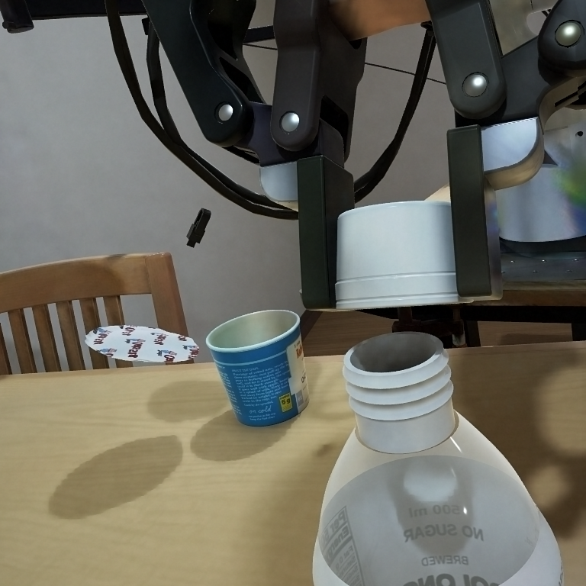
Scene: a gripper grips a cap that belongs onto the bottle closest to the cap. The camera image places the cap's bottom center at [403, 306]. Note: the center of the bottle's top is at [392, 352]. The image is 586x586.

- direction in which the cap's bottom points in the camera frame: [0.06, 1.00, -0.03]
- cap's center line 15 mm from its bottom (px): [399, 245]
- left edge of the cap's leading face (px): [336, 310]
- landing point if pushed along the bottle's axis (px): [411, 350]
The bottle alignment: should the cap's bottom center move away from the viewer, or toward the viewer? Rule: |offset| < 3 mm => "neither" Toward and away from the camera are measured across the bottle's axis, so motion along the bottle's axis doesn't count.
neither
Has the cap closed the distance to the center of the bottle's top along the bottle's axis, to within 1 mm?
no
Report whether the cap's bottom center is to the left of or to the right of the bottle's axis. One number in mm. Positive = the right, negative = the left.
4.7
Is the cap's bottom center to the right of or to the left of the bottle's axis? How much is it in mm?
4.7 mm right
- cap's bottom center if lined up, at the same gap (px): [384, 308]
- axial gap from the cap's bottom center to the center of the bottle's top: 11.9 mm
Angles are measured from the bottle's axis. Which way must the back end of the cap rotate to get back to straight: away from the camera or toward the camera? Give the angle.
Toward the camera, 20.4°
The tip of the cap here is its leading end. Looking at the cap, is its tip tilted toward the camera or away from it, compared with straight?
toward
